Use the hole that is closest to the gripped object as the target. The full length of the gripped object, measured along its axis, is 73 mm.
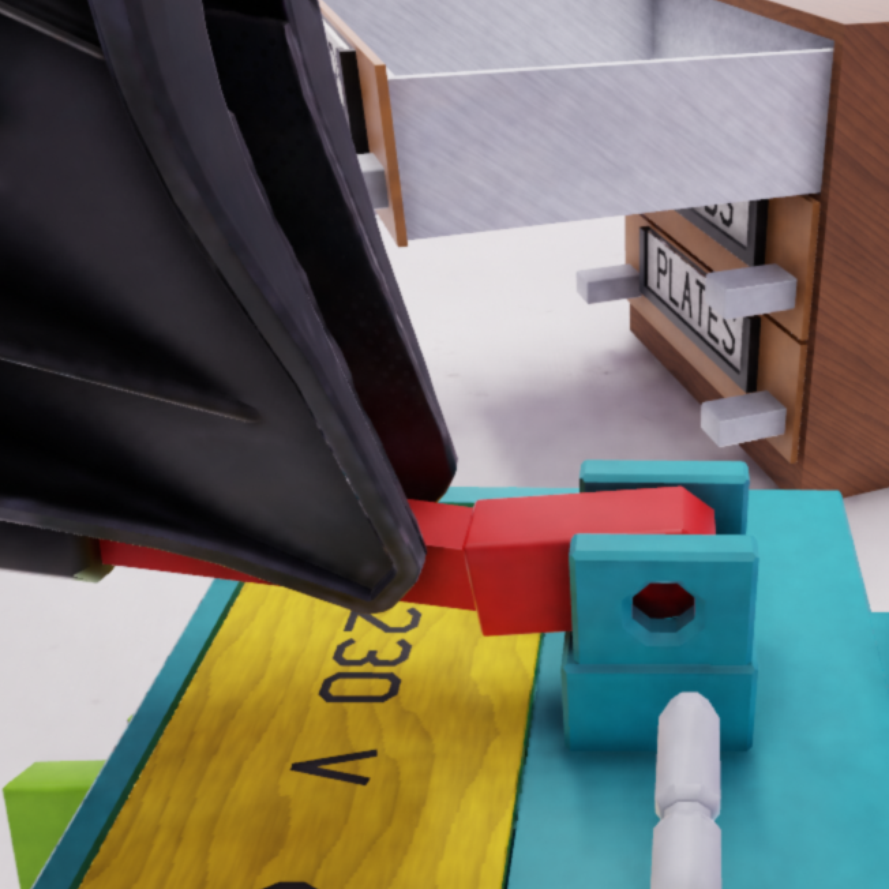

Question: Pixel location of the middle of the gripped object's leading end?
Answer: (689, 703)
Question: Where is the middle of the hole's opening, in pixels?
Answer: (663, 613)
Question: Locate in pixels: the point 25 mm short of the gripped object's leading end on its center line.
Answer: (686, 864)
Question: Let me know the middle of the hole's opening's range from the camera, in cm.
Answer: 16.3 cm
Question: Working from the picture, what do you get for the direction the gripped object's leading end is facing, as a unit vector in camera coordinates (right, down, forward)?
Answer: [0.02, -0.59, 0.80]
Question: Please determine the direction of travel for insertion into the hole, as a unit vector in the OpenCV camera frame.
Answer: [0.00, -0.55, 0.84]
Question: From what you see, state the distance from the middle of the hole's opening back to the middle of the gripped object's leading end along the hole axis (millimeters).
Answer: 19.9 mm
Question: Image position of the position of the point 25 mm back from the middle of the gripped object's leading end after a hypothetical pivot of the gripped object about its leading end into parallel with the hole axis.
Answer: (690, 855)
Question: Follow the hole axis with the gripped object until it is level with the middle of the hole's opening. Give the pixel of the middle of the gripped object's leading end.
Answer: (689, 610)
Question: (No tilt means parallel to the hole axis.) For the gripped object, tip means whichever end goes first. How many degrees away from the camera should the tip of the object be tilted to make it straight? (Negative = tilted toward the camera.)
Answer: 3°
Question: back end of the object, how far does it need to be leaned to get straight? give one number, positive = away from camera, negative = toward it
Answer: -3°
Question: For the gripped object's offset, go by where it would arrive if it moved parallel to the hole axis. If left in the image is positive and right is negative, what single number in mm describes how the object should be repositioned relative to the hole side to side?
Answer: +3.8 mm
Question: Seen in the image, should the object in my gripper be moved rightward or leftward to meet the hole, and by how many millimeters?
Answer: Leftward, 3.8 mm
